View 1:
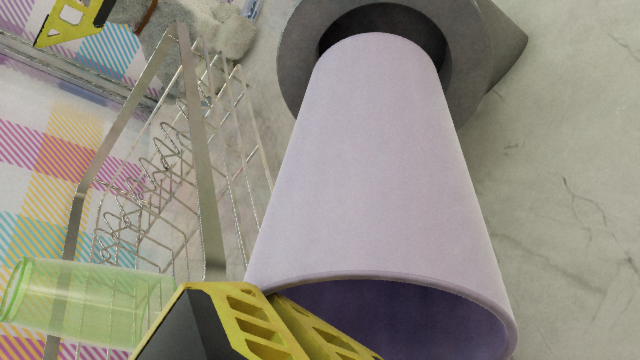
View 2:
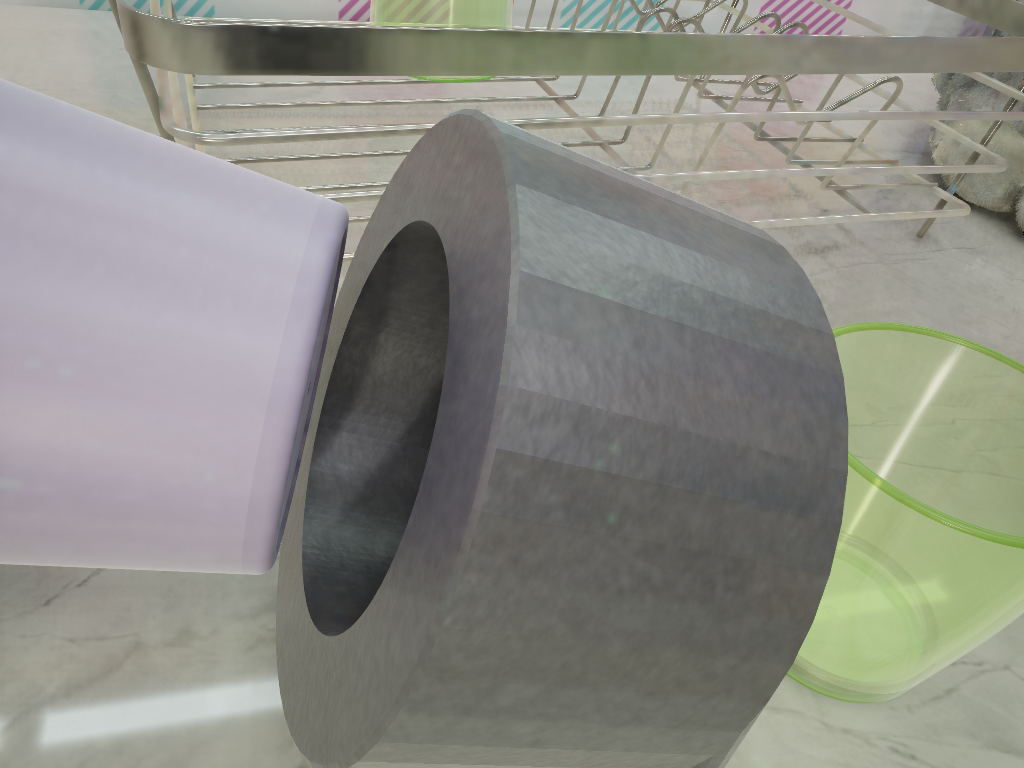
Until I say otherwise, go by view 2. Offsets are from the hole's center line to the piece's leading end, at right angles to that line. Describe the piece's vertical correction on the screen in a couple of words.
Move it down
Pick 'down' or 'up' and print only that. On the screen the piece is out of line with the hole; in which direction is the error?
up
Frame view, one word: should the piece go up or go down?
down
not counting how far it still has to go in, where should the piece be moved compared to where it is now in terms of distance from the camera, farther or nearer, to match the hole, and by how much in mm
nearer, 3 mm
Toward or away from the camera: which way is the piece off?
Away from the camera
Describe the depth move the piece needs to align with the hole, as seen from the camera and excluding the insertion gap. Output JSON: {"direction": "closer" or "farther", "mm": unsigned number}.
{"direction": "closer", "mm": 3}
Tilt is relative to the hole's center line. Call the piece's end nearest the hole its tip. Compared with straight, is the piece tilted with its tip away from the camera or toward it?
It's tilted with its tip toward the camera.
